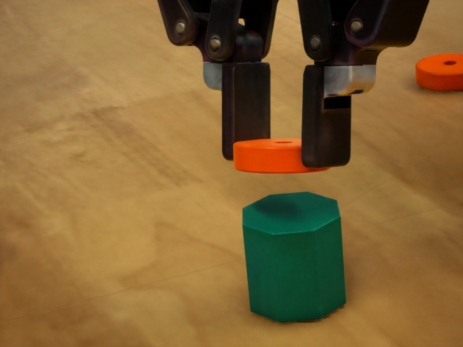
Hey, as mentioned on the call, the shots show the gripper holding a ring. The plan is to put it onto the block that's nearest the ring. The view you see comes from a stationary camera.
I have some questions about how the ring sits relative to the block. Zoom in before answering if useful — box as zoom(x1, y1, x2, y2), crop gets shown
zoom(210, 100, 400, 290)
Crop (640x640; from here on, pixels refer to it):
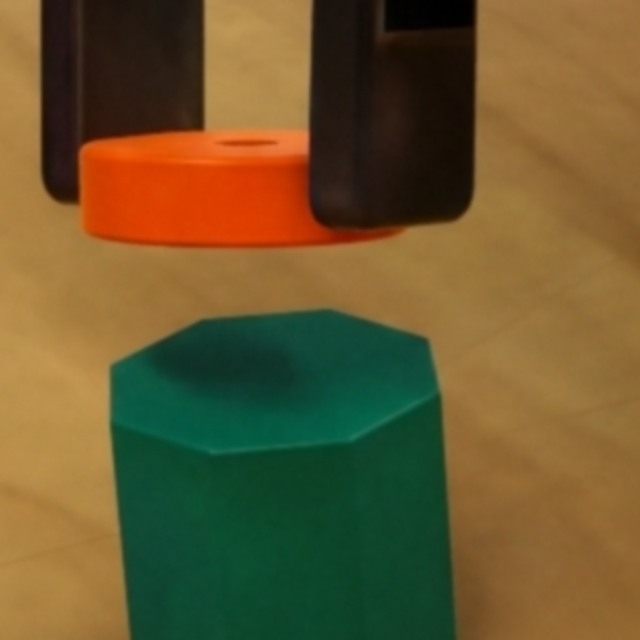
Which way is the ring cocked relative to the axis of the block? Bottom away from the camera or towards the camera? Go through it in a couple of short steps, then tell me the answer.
If it were straight, the ring would be seen about 68° from end-on
It's seen about 84° from end-on
Its rear end leans 84 - 68 = 16° away from the camera, so its bottom points towards the camera
So: towards
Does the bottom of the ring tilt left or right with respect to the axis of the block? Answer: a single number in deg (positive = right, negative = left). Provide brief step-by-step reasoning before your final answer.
Bottom at (245, 232)
10 mm back along its center line: (244, 143)
If it were straight, that would be at (238, 149)
The difference has a component of 6.5 px right
At about 8.97 px/mm, that's 6.5 / 8.97 = 0.7 mm
Its rear end leans asin(0.7 / 10) = 4° that way, so its bottom points left
So: -4
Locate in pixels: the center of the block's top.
(273, 376)
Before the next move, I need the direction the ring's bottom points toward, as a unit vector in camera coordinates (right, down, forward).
[0.01, 0.99, 0.11]
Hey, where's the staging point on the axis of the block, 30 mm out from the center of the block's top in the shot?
(253, 130)
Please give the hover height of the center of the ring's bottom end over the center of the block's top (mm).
17.6
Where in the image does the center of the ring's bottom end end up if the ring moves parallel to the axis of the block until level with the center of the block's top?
(257, 375)
